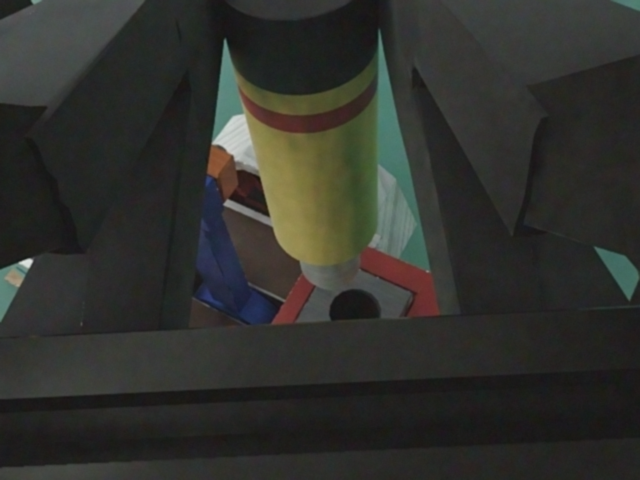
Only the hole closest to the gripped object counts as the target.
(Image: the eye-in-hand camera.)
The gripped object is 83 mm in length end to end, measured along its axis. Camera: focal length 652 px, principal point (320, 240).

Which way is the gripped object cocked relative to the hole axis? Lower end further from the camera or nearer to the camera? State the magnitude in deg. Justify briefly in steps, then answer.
Lower end at (331, 268)
50 mm back along its center line: (314, 129)
If it were straight, that would be at (315, 133)
The difference has a component of 3.4 px further from the camera
At about 4.51 px/mm, that's 3.4 / 4.51 = 0.8 mm
Its top leans asin(0.8 / 50) = 1° that way, so its lower end points nearer to the camera
Final answer: 1 degree nearer
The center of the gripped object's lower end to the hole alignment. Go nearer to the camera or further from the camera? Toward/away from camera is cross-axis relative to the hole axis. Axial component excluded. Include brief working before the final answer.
Lower end at (331, 268), hole at (355, 312)
Gap along the axis ≈ 33.1 mm
Pushed straight in, it lands at (337, 322)
Its miss has a component of 9.0 px nearer to the camera
Scale that way ≈ 3.26 px/mm
Offset = 9.0 / 3.26 = 2.8 mm
Final answer: further
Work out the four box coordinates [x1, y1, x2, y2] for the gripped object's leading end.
[304, 245, 358, 292]
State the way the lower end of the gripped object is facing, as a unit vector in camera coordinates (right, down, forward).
[0.07, 0.51, 0.85]
